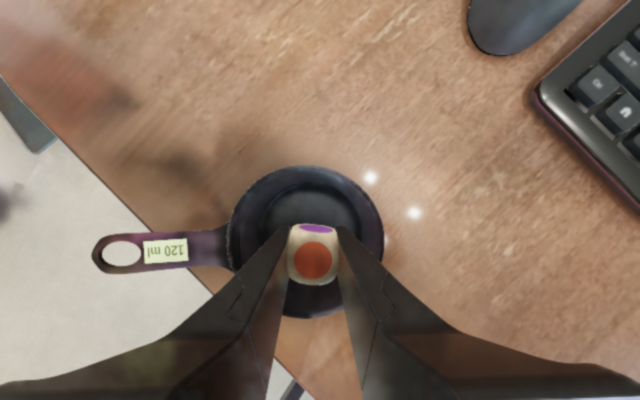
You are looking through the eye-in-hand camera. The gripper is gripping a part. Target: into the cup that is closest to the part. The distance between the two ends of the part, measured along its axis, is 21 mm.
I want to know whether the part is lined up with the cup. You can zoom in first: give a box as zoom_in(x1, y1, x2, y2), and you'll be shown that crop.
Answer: zoom_in(160, 60, 500, 400)
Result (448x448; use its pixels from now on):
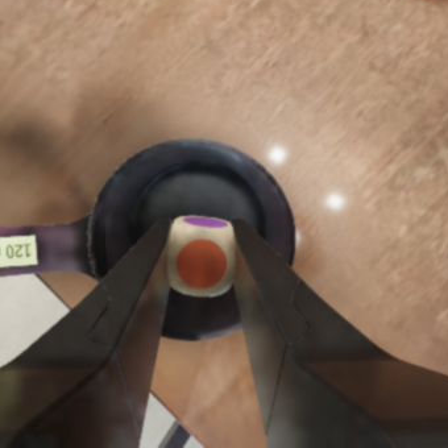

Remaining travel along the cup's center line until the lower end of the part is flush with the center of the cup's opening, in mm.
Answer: Unclear from nearly end-on: probably 6 to 19 mm. A side view would help.
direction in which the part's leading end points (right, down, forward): [-0.03, -0.07, 1.00]
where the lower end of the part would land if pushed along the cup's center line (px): (203, 239)

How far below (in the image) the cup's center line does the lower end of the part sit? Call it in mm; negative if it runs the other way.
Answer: 0.0

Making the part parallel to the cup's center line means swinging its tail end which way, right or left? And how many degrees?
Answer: left, 3°
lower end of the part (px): (201, 244)
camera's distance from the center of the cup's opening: 11.8 cm

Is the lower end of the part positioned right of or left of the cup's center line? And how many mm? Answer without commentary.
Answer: right, 4.9 mm
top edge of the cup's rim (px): (191, 139)

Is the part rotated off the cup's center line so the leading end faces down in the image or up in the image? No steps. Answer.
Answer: up
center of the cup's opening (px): (190, 239)
